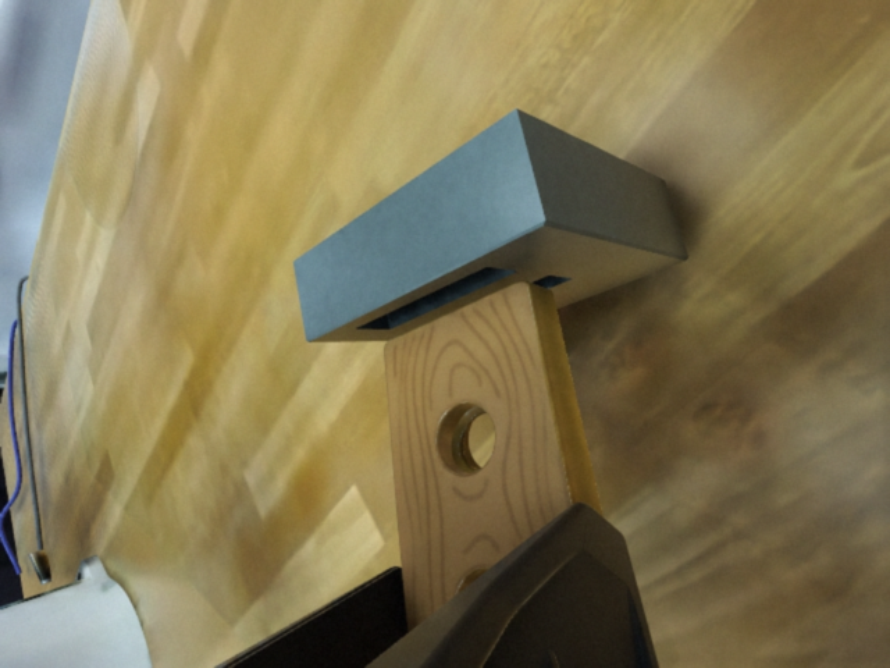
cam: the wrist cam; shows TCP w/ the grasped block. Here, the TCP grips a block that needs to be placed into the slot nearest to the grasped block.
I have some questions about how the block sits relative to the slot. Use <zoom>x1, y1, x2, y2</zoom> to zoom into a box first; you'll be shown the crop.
<zoom>250, 210, 660, 620</zoom>
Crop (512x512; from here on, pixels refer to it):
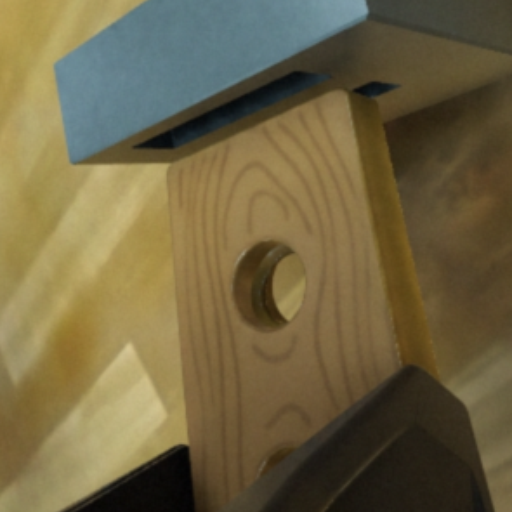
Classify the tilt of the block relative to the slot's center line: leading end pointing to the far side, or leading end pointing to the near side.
far side
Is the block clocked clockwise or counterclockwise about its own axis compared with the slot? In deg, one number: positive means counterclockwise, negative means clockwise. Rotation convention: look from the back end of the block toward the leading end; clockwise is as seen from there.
-4
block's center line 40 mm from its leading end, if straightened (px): (314, 363)
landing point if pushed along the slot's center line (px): (257, 107)
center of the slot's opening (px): (225, 115)
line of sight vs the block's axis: 67°
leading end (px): (262, 129)
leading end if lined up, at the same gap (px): (230, 136)
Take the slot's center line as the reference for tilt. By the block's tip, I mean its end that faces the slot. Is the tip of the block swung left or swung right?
It's swung right.
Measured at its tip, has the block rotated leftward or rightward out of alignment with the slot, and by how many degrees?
Rightward, 4°
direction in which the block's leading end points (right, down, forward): [-0.13, -0.92, 0.36]
